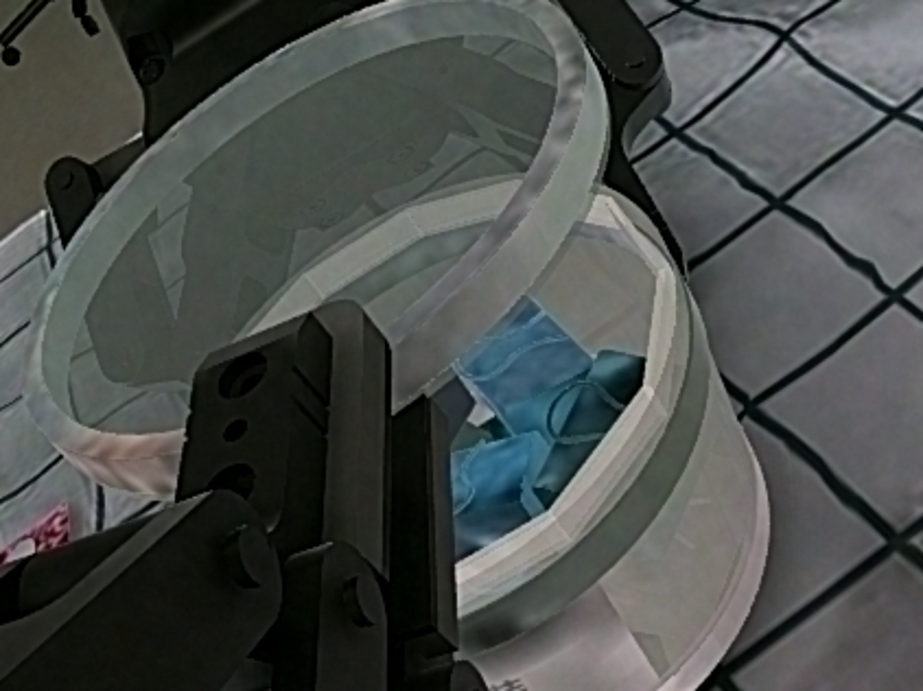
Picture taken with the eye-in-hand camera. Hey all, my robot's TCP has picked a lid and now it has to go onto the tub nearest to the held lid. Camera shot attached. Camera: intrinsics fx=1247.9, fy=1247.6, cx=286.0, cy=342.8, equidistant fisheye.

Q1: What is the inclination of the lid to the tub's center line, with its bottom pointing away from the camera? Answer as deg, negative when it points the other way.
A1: -0.9

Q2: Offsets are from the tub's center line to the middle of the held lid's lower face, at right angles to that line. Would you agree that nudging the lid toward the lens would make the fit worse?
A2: Yes

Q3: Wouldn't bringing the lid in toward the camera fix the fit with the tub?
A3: No

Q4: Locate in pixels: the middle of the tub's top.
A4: (411, 370)

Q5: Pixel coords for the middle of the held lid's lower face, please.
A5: (310, 235)

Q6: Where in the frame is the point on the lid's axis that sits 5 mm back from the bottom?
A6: (293, 213)

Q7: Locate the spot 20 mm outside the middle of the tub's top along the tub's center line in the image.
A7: (352, 292)

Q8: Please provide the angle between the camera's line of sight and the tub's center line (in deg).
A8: 52.8

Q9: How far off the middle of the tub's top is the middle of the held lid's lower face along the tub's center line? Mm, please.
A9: 33.9 mm

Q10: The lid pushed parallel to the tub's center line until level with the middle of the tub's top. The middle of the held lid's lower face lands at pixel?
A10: (415, 373)
